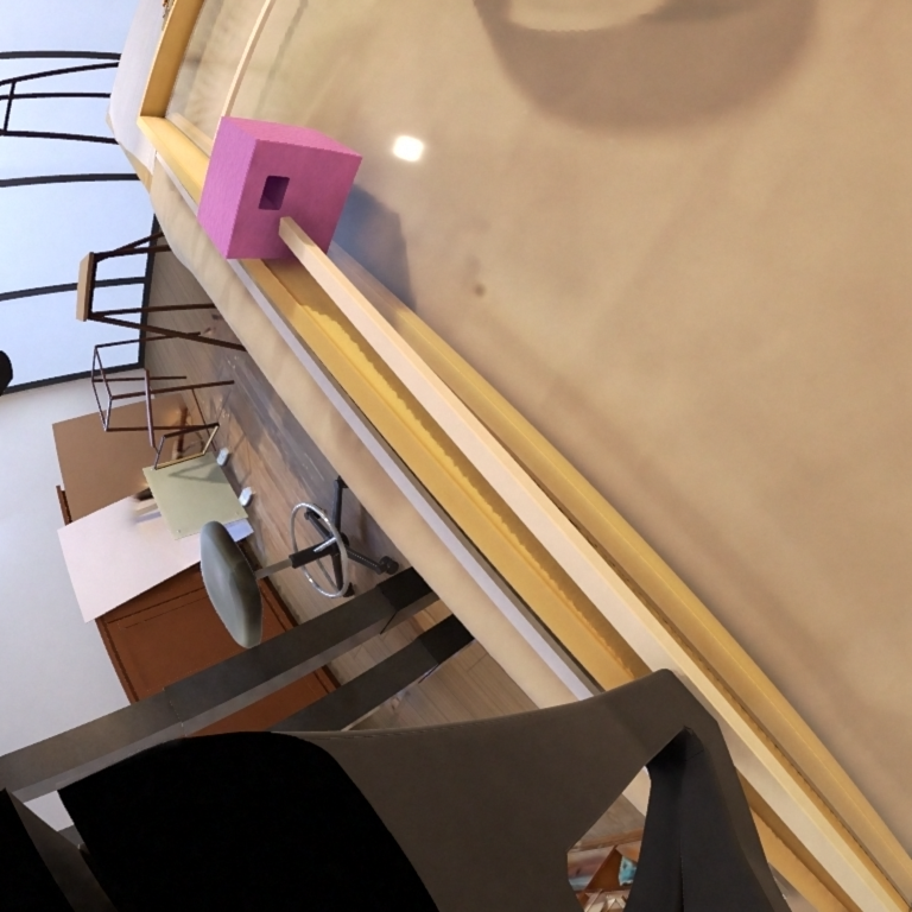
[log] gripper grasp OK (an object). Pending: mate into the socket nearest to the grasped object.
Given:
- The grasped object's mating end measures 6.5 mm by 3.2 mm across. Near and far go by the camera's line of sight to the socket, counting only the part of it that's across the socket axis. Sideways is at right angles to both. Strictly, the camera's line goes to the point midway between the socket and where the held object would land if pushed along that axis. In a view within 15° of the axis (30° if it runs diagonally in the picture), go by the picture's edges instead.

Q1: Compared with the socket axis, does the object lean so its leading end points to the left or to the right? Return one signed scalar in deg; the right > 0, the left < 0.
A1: 0.7

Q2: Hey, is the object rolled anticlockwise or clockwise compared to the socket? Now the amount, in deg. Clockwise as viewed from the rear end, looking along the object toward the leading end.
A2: anticlockwise, 9.2°

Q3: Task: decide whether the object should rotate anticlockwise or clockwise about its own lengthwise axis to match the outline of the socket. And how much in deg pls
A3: clockwise, 9.2°

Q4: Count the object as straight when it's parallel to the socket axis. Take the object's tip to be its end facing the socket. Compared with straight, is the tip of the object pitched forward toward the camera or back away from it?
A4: The tip is pitched back away from the camera.

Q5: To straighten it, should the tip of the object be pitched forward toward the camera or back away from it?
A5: The tip should be pitched forward toward the camera.

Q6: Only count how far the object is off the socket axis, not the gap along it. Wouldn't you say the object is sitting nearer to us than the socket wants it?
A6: No

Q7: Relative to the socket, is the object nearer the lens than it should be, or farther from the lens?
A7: Farther

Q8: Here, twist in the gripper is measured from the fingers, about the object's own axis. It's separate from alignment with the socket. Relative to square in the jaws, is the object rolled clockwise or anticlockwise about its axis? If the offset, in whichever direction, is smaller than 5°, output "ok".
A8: anticlockwise
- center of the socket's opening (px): x=273, y=193
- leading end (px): x=284, y=225
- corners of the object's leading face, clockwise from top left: x=280, y=217, x=290, y=216, x=288, y=234, x=278, y=235
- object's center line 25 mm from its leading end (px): x=318, y=261
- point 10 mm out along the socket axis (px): x=287, y=205
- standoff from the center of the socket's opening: 1.9 mm
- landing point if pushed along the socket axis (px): x=281, y=223
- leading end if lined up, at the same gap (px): x=276, y=195
